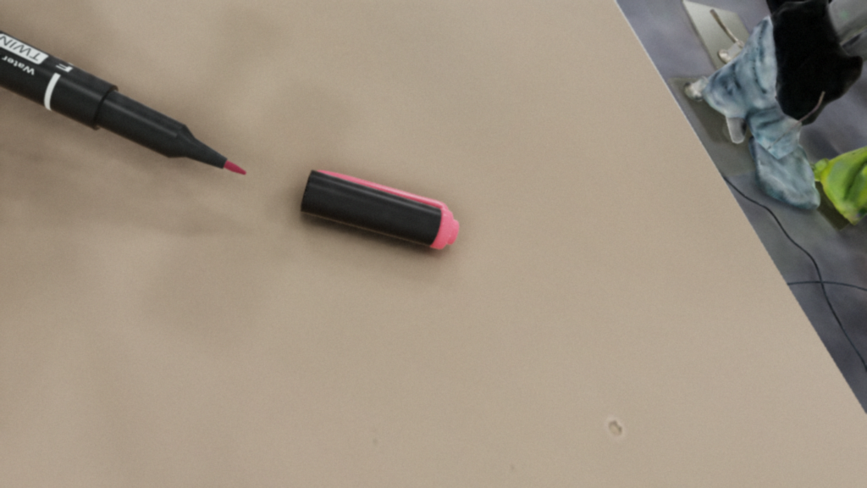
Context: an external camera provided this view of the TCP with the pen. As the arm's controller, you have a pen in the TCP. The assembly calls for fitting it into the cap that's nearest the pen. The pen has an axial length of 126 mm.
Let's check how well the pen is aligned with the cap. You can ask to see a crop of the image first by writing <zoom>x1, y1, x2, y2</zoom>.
<zoom>120, 40, 420, 340</zoom>
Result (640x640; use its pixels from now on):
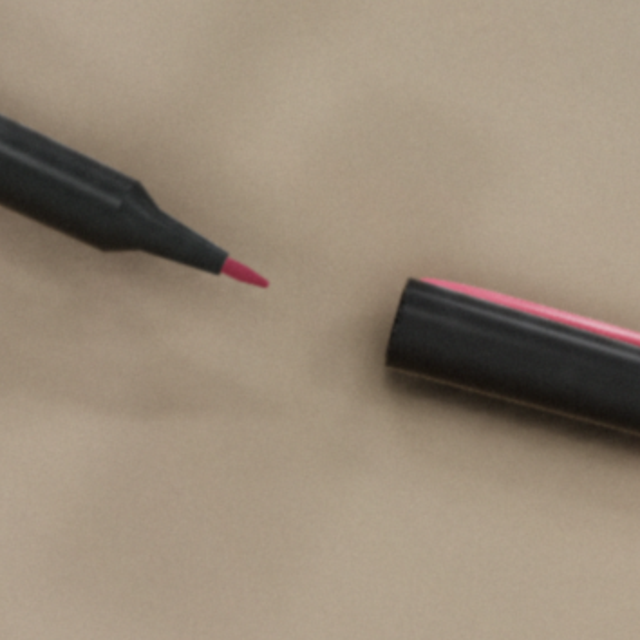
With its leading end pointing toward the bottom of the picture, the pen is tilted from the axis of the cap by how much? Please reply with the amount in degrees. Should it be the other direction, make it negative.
9.6
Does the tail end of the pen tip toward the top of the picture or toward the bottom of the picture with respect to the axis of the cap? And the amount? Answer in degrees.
9.6 degrees up
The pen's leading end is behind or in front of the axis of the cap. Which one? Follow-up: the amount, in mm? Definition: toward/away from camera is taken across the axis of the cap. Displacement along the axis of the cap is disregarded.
Hard to tell from this view: somewhere between 10.0 mm in front and 12.0 mm behind. I'd look again from closer, or from another side.
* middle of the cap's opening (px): (395, 321)
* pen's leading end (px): (269, 285)
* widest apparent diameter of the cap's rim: 77 px
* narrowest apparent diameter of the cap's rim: 3 px
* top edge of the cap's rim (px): (406, 284)
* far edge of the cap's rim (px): (394, 321)
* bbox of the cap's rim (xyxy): [385, 284, 406, 358]
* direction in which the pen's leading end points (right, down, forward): [0.87, 0.41, 0.28]
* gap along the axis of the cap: 13.8 mm
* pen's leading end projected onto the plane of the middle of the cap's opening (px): (396, 322)
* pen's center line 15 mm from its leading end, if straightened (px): (121, 243)
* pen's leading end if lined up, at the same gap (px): (271, 286)
